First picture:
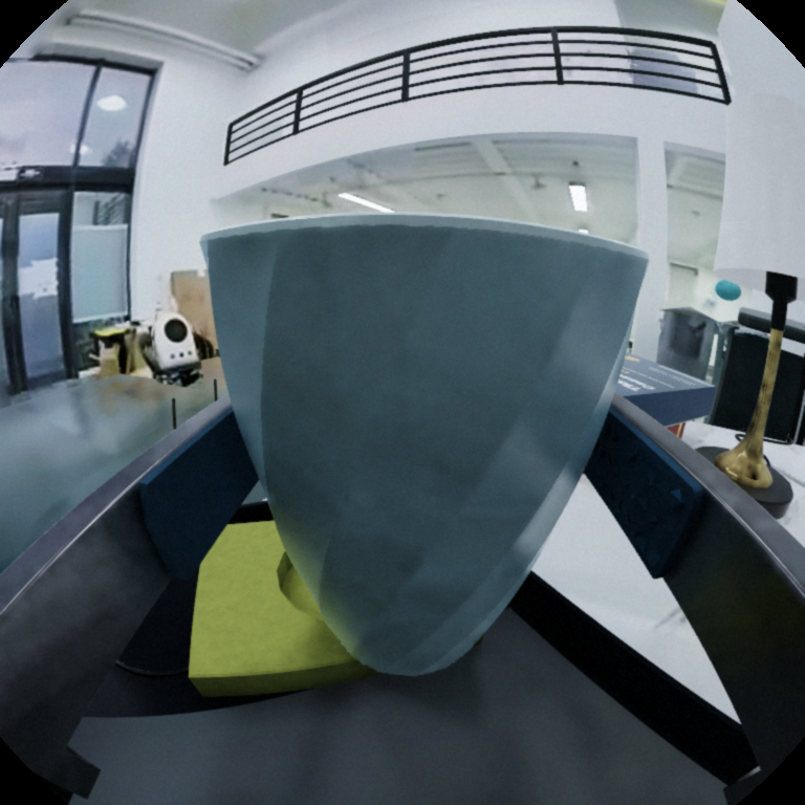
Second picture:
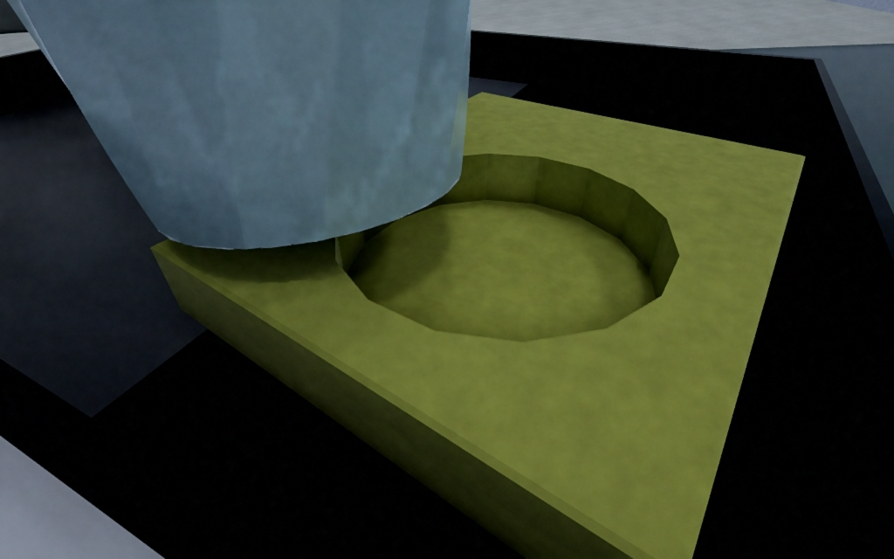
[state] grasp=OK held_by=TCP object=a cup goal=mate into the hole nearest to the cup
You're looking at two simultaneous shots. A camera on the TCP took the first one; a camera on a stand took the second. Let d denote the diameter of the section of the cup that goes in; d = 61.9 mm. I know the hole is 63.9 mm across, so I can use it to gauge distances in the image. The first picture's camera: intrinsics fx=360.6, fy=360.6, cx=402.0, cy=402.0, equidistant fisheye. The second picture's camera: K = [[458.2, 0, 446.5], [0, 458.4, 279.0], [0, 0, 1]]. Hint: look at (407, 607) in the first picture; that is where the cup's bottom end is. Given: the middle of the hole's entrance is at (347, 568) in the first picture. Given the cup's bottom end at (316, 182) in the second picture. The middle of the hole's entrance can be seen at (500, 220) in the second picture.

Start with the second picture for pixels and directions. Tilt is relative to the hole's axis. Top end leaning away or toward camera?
away

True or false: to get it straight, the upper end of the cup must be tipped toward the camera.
True

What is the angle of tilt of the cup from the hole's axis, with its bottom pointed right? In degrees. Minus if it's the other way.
3.7

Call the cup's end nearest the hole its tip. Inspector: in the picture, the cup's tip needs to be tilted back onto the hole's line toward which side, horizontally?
Left

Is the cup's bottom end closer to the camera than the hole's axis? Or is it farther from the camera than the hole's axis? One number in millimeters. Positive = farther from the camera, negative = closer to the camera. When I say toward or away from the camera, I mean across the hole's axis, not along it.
10.9
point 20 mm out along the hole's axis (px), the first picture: (345, 534)
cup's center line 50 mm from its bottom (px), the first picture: (412, 520)
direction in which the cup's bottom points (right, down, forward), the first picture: [-0.02, 0.89, 0.45]
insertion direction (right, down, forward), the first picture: [-0.03, 0.95, 0.31]
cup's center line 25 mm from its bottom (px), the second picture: (282, 43)
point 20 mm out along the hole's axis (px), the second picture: (507, 118)
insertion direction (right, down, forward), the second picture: [0.01, 0.78, 0.62]
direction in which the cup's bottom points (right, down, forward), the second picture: [0.09, 0.86, 0.51]
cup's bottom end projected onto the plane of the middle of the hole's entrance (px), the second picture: (321, 205)
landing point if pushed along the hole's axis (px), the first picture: (406, 615)

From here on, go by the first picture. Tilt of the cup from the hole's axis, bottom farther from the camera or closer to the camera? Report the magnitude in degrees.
farther, 9.0°

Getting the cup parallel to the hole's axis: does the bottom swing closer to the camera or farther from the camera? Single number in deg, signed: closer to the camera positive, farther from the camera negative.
9.0
